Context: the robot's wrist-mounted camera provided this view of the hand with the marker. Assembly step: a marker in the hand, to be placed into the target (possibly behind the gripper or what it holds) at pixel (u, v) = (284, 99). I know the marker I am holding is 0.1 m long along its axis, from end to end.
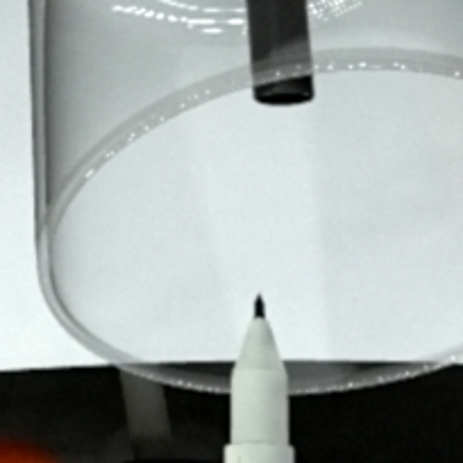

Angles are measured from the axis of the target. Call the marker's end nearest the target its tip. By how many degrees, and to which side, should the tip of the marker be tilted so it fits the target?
3° to the left
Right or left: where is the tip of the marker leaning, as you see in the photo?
right
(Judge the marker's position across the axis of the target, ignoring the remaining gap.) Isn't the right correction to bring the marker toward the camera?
No
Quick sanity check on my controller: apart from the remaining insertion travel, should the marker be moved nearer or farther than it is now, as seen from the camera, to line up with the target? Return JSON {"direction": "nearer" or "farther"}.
{"direction": "farther"}
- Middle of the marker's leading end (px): [259, 291]
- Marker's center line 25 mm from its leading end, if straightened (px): [267, 443]
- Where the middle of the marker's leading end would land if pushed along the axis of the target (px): [244, 91]
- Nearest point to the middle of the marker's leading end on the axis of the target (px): [298, 292]
